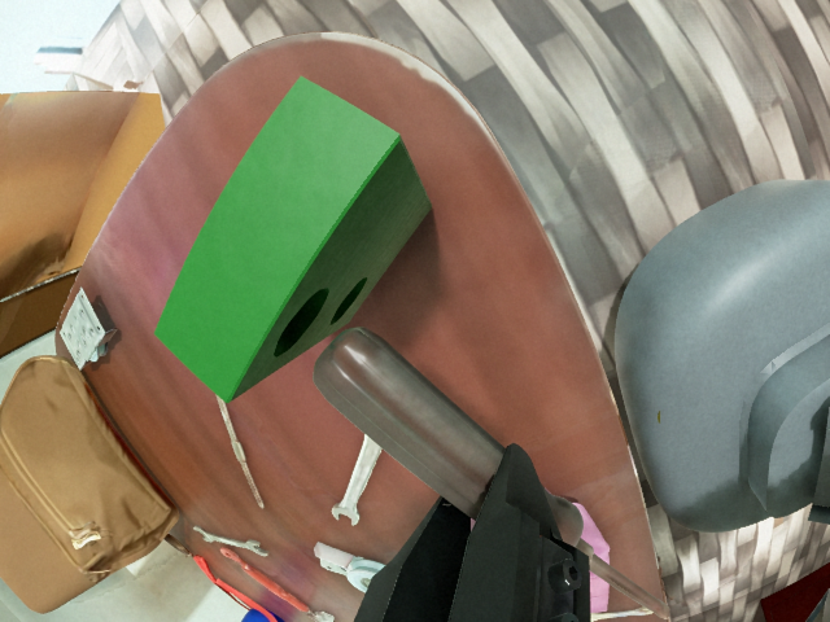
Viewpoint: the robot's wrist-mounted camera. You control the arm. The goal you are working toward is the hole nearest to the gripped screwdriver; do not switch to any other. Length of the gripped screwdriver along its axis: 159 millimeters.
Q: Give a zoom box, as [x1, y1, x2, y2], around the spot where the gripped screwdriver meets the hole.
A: [200, 180, 520, 500]
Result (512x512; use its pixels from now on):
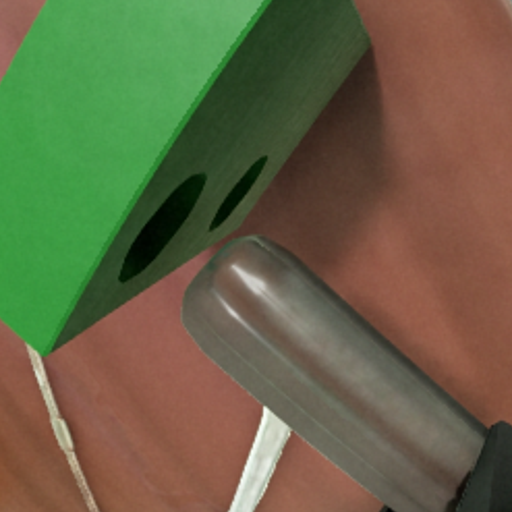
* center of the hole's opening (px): (163, 227)
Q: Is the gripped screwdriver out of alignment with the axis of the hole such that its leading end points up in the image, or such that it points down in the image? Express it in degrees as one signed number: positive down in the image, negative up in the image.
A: -6
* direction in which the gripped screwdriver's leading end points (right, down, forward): [-0.74, -0.67, 0.03]
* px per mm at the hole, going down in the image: 6.4
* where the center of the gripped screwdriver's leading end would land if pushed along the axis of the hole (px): (161, 228)
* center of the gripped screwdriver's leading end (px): (209, 265)
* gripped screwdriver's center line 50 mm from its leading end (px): (446, 473)
